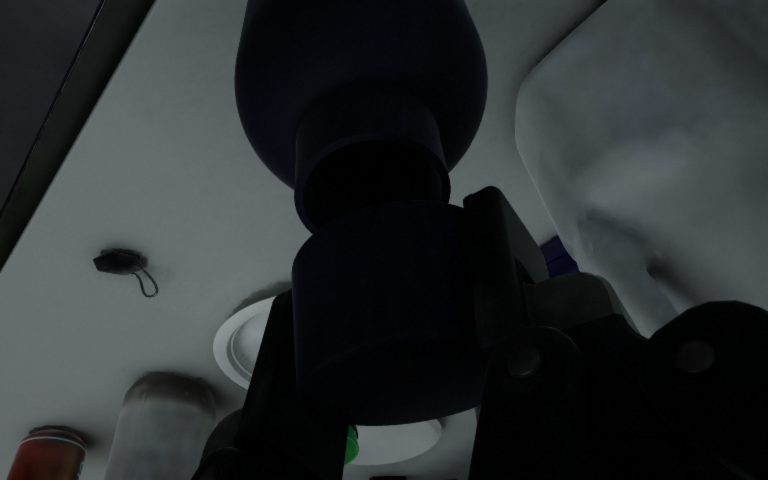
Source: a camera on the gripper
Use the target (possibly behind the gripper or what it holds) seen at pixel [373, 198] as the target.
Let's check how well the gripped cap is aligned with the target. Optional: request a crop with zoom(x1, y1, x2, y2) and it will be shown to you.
zoom(130, 0, 600, 470)
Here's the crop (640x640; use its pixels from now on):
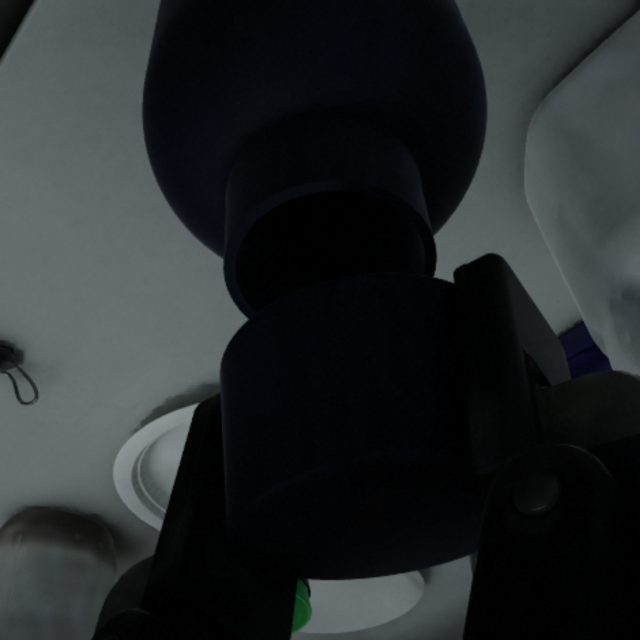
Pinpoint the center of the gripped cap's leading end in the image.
(361, 360)
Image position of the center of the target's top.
(331, 270)
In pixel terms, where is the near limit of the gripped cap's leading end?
(353, 271)
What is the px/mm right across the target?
5.8
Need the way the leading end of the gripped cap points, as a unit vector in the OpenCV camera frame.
[-0.13, -0.80, 0.58]
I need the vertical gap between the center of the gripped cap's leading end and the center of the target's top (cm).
2.19
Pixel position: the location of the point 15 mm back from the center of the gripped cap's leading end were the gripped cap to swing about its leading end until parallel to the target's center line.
(371, 441)
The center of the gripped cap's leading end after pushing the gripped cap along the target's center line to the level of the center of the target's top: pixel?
(348, 265)
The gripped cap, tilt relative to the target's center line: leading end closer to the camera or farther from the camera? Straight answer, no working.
closer
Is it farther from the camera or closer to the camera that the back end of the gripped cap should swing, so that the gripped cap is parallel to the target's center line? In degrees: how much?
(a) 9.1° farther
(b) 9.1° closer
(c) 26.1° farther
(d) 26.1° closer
b
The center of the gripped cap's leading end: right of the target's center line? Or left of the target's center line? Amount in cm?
0.31 cm right
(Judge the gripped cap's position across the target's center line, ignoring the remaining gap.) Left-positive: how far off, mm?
-3.1 mm
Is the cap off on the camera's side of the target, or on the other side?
the camera's side
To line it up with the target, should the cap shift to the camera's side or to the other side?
the other side
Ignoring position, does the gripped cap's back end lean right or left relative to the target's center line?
right
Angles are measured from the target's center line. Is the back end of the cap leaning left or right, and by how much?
Right, 2.3°
